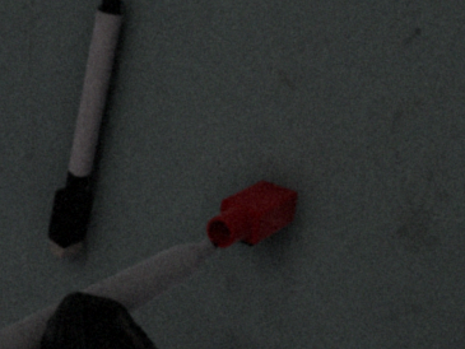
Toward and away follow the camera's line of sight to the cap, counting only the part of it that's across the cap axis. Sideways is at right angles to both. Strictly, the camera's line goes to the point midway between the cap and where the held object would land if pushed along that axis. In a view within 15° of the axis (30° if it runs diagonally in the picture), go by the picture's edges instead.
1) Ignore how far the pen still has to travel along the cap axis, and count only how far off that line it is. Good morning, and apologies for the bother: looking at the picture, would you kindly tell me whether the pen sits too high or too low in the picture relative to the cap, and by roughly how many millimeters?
Too low, by 2 mm

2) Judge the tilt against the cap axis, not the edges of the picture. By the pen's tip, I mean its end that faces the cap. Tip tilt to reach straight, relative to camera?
9° toward the camera.
